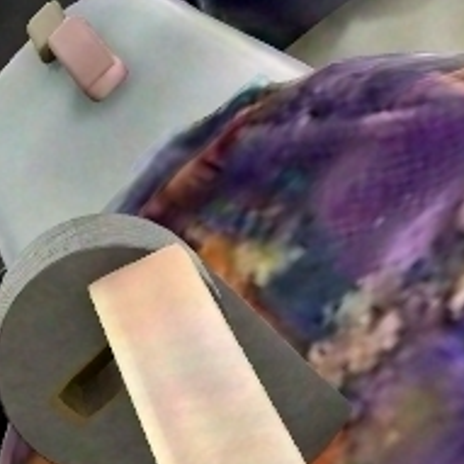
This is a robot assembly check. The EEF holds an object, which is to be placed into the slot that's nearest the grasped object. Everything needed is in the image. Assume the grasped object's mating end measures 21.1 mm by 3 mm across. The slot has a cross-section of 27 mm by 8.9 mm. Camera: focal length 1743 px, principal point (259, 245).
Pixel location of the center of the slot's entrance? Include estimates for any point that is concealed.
(118, 364)
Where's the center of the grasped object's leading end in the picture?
(136, 266)
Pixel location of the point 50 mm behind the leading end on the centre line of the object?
(185, 370)
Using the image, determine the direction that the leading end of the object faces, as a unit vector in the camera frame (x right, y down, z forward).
[-0.24, -0.36, 0.90]
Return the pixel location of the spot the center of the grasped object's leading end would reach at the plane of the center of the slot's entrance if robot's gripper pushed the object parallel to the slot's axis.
(135, 265)
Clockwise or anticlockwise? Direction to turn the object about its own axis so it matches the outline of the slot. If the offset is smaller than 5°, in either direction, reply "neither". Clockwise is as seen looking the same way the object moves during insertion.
Anticlockwise
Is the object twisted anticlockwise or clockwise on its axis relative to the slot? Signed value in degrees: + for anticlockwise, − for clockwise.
-20
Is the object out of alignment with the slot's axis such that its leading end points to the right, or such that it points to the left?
Left
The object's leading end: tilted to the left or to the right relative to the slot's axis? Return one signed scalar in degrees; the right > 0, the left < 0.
-2
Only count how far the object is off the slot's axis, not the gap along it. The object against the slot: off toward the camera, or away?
toward the camera
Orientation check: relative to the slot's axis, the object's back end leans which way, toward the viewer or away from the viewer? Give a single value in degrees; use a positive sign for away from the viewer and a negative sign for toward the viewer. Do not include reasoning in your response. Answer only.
10
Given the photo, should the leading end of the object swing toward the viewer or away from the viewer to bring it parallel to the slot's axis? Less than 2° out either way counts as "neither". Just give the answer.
Away
